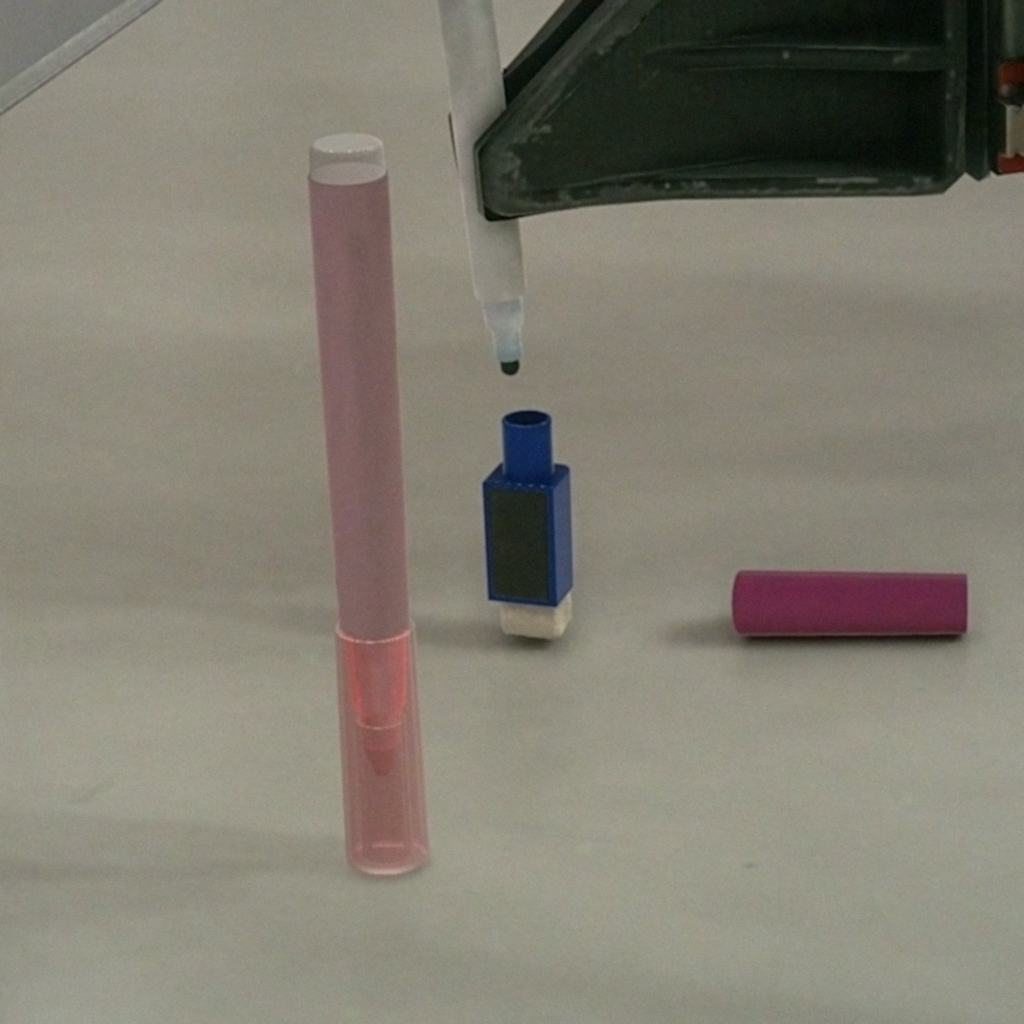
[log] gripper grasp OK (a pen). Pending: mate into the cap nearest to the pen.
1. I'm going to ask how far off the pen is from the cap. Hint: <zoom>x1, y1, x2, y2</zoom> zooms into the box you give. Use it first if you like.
<zoom>370, 260, 630, 520</zoom>
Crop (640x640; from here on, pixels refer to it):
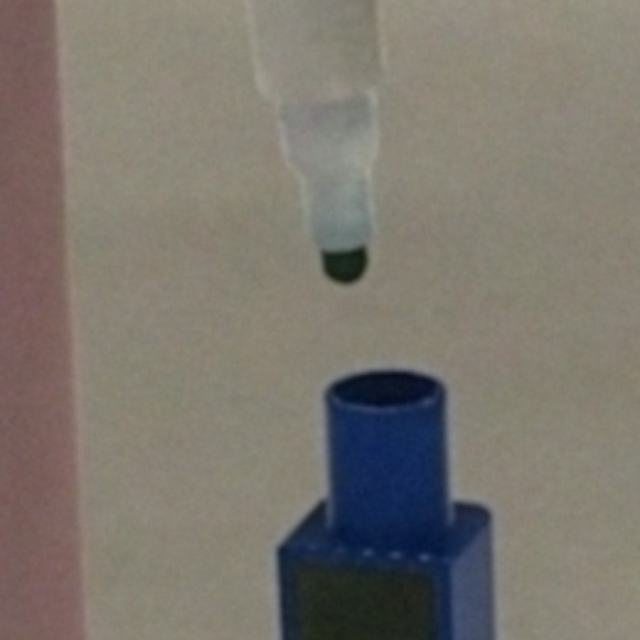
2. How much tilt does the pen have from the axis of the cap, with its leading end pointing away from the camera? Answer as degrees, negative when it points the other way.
2
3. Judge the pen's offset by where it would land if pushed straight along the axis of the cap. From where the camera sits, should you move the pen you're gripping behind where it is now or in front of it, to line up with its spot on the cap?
In front
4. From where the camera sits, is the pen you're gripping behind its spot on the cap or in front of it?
Behind
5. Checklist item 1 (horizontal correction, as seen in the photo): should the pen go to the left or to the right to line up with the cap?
Right
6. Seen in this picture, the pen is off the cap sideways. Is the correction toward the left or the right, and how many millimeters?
Toward the right, 2 mm
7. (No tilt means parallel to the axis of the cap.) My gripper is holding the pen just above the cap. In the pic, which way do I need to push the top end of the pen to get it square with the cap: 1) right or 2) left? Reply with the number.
1
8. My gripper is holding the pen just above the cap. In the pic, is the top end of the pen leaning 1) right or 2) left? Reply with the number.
2
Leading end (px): (347,284)
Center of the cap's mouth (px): (385,389)
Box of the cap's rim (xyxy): [333, 370, 436, 407]
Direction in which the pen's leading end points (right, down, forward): [0.12, 0.91, 0.41]
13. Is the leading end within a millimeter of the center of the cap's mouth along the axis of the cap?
No
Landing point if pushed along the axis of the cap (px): (351,382)
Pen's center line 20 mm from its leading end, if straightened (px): (336,18)
